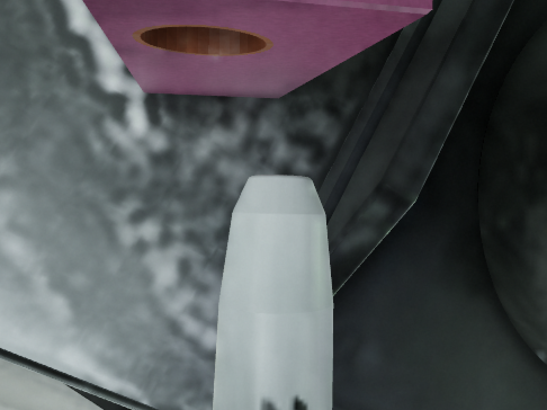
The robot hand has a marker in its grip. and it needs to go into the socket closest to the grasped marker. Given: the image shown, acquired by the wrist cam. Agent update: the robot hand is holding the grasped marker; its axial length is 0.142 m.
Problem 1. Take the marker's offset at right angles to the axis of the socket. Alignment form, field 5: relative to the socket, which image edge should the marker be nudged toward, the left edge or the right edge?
Left edge
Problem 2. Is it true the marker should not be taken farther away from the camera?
No
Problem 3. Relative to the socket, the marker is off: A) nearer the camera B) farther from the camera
A
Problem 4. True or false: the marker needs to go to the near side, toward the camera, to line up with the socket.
False
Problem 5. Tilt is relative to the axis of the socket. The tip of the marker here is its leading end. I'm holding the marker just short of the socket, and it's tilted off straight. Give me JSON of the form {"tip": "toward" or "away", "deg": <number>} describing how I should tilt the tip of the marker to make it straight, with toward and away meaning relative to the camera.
{"tip": "toward", "deg": 6}
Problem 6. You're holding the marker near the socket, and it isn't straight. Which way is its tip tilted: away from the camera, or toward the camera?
away
